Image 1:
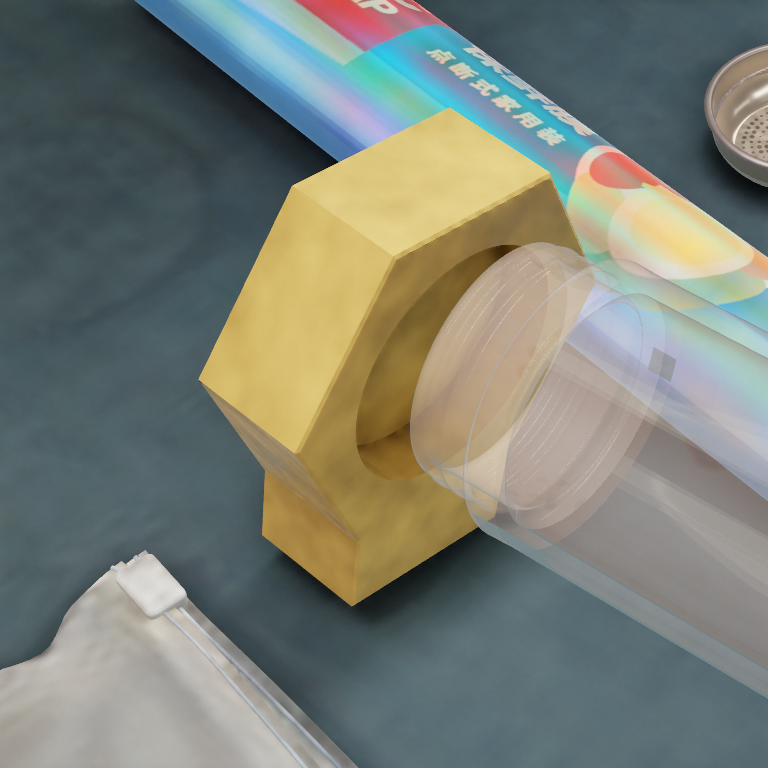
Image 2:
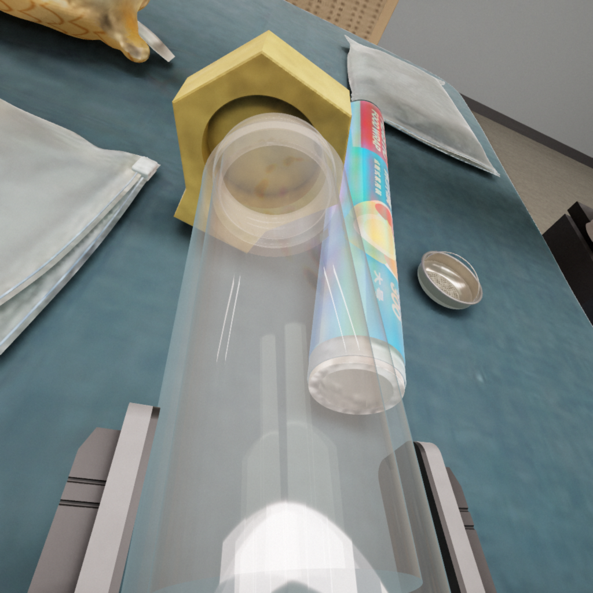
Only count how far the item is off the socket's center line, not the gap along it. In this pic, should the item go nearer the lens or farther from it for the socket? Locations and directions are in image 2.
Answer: Nearer

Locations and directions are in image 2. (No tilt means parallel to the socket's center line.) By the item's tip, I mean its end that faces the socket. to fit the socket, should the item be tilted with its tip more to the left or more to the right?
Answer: right

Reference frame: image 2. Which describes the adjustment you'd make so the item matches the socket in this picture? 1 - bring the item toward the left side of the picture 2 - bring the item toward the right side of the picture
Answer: 1

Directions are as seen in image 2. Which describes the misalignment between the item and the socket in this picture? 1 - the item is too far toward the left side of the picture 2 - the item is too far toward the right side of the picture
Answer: 2
